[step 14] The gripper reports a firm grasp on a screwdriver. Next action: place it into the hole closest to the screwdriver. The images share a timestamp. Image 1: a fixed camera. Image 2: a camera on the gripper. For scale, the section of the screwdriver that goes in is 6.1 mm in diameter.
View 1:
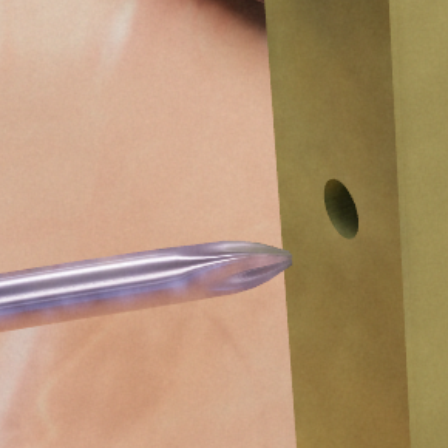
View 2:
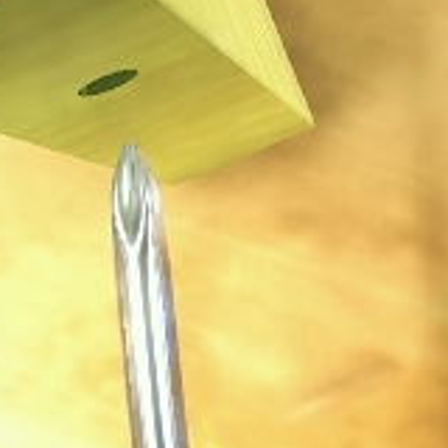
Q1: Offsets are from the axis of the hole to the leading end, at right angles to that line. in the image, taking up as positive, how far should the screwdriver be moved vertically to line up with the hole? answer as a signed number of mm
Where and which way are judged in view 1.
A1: +3.1 mm

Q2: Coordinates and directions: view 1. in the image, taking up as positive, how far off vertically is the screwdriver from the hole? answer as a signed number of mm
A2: -3.1 mm

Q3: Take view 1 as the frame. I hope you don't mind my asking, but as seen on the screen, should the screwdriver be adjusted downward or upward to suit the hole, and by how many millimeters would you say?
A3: Upward, 3.1 mm

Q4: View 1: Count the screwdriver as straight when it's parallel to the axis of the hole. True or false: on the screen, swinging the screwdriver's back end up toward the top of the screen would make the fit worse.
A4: True

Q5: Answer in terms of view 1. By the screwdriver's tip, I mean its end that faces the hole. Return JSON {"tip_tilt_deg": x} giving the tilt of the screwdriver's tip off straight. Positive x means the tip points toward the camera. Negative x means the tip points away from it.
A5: {"tip_tilt_deg": 11}

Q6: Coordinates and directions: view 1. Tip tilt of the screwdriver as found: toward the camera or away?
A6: As found, the tip is tilted 11° toward the camera.

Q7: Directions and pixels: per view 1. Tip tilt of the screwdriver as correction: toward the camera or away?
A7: As correction, the tip should be tilted 11° away from the camera.

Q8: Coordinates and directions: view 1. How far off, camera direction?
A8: 3.2 mm too far from the camera.
